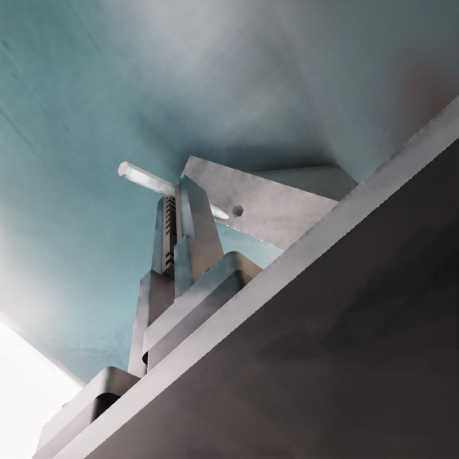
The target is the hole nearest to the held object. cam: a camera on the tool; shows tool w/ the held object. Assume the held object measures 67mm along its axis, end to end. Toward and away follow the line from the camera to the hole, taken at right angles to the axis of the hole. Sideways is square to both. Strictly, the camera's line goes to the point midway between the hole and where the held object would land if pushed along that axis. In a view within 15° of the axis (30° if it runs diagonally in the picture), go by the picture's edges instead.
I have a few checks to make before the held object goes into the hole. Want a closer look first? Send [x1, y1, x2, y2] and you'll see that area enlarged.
[170, 170, 270, 270]
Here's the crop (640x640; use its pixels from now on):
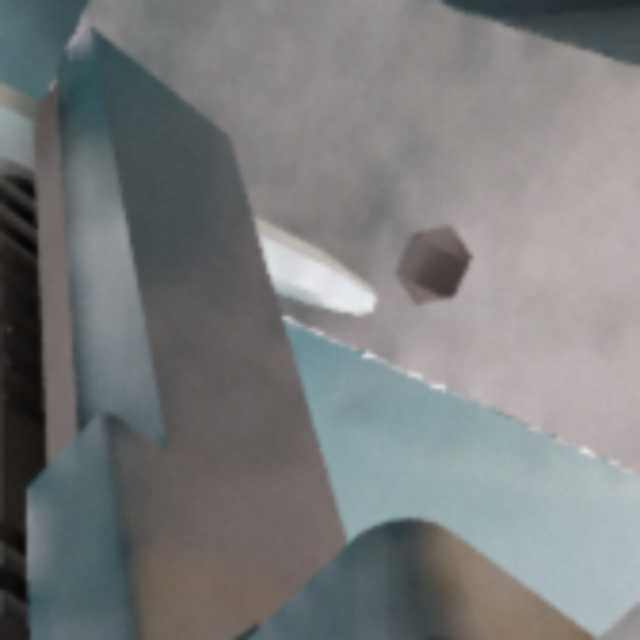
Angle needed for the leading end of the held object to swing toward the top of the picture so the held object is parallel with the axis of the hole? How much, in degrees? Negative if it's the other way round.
0
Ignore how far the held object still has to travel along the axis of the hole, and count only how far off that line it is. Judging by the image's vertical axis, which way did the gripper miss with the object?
Down
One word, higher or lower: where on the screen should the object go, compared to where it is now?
higher
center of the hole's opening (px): (433,265)
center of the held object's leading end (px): (364,301)
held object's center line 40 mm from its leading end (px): (21,141)
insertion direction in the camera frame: [0.56, 0.24, 0.79]
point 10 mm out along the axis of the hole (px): (363,228)
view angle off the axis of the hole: 38°
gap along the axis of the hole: 0.57 cm
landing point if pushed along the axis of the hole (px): (404,320)
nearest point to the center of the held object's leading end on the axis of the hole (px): (393,244)
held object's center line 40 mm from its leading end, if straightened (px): (23,137)
